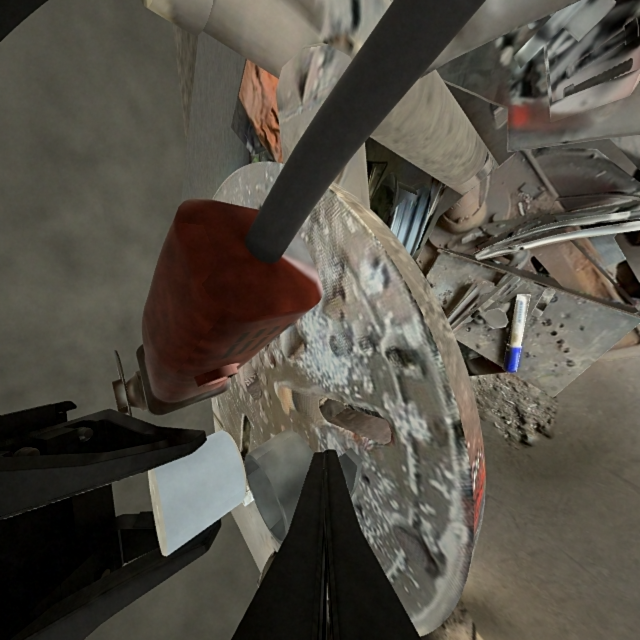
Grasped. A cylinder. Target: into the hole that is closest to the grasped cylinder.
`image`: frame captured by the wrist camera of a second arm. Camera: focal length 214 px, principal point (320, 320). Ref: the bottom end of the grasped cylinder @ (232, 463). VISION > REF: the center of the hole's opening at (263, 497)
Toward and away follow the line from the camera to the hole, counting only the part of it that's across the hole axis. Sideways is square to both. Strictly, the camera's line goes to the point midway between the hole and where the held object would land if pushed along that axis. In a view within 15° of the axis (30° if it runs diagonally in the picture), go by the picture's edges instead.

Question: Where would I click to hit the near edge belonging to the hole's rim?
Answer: (274, 493)

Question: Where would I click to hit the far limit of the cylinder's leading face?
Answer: (224, 471)

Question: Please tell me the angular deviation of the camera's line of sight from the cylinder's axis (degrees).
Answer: 74

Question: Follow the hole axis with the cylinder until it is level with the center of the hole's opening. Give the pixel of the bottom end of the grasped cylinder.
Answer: (241, 457)

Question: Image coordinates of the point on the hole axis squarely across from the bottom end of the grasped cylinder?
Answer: (254, 505)

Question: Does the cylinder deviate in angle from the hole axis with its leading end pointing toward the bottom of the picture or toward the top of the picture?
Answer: Down

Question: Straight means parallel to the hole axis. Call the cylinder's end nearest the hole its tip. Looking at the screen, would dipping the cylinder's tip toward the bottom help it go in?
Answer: No

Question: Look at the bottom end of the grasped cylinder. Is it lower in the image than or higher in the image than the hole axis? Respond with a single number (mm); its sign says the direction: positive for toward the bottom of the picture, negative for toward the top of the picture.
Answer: -20.7

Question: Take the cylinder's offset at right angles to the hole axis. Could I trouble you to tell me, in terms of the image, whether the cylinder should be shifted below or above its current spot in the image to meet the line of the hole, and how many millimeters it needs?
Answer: Below, 20.7 mm

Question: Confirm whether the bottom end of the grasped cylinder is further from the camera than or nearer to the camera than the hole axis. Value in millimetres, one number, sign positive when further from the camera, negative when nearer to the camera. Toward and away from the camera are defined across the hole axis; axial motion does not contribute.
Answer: +11.0

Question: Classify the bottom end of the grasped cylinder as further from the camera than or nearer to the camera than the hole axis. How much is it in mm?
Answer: 11.0 mm further

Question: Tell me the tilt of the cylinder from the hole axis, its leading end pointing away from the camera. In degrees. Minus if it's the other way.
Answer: +6
